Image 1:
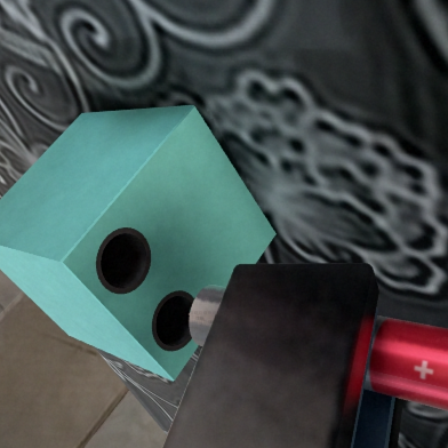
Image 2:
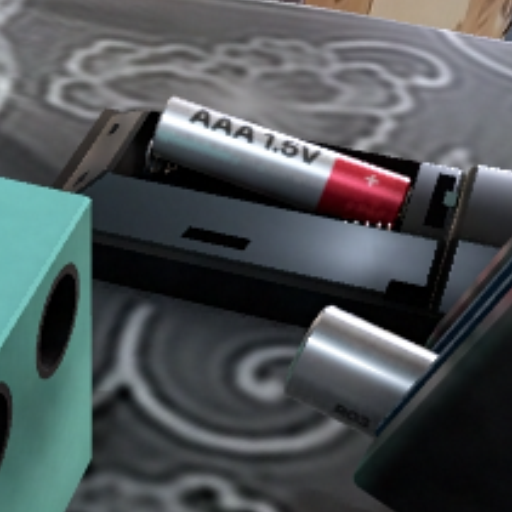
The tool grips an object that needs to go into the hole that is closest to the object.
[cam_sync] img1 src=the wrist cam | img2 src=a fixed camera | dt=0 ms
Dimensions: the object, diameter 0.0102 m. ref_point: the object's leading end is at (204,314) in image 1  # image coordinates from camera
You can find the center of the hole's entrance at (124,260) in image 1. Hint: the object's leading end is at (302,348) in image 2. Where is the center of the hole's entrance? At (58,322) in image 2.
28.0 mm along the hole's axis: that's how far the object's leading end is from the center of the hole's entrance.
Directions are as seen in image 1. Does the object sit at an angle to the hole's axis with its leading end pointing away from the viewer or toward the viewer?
Toward
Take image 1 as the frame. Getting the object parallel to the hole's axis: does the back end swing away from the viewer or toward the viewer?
Toward
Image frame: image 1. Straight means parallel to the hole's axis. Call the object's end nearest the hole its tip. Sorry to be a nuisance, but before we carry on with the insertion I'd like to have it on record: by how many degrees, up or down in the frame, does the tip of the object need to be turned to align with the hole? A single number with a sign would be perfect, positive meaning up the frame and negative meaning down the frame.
+3°
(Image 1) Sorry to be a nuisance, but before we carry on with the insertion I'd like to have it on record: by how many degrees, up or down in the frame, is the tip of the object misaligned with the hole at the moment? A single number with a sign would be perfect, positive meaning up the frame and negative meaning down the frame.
-3°
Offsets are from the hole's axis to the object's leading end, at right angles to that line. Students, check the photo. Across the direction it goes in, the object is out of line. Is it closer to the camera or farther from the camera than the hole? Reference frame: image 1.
Closer
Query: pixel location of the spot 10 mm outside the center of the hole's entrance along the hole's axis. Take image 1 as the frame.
(155,268)
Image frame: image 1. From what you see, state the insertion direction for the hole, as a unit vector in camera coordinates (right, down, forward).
[-0.65, -0.11, 0.75]
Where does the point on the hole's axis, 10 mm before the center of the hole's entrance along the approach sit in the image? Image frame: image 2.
(140,342)
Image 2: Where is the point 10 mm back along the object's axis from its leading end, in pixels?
(390,390)
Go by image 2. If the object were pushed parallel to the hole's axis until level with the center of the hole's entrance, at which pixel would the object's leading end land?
(53,287)
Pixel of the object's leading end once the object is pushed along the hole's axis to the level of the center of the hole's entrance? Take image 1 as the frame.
(109,286)
